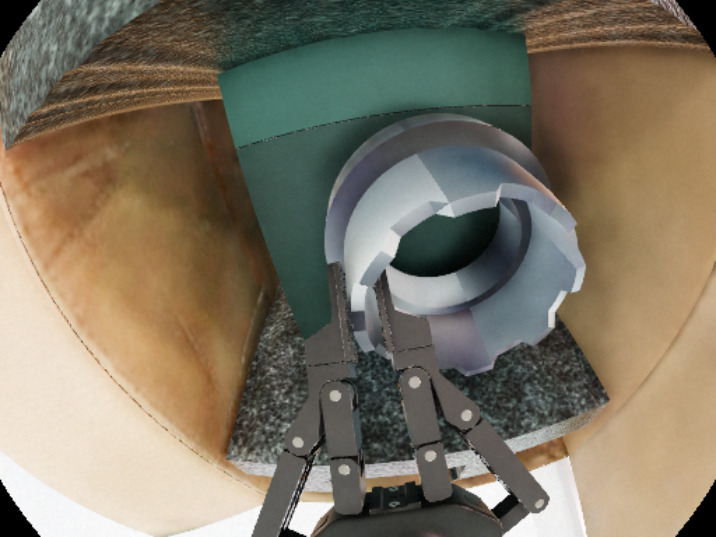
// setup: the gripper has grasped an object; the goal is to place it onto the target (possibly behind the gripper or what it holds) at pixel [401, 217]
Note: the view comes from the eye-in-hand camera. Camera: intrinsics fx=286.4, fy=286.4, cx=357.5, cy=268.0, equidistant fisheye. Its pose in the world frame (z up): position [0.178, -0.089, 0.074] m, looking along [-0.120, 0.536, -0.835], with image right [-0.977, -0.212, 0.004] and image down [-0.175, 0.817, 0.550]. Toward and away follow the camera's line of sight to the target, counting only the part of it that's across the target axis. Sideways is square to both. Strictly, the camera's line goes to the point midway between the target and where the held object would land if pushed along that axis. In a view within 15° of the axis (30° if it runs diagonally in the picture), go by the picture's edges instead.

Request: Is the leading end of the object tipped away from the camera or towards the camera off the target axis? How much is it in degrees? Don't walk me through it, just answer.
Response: towards, 4.6 degrees
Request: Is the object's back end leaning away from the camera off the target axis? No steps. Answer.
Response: yes
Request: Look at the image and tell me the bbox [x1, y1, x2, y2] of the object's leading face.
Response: [327, 113, 533, 303]
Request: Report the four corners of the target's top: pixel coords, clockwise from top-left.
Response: [215, 70], [525, 31], [509, 322], [308, 352]
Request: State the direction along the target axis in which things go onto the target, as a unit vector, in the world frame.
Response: [0.00, 0.00, -1.00]
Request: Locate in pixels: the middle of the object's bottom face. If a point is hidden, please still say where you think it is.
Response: [438, 224]
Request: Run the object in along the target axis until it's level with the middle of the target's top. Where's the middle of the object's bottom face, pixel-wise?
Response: [431, 212]
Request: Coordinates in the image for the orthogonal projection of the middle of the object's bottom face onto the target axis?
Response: [405, 229]
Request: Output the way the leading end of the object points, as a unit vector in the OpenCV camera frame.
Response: [-0.03, -0.61, 0.79]
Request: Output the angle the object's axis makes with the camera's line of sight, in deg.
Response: 33.5 degrees
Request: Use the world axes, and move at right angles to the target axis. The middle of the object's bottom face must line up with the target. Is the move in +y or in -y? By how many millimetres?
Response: +y, 7.0 mm
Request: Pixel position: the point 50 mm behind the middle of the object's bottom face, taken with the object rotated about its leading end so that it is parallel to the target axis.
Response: [468, 278]
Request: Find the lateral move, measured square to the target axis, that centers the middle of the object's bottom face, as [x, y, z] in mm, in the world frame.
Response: [17.1, 7.0, 0.0]
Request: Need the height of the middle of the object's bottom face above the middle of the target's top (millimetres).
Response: 16.8 mm
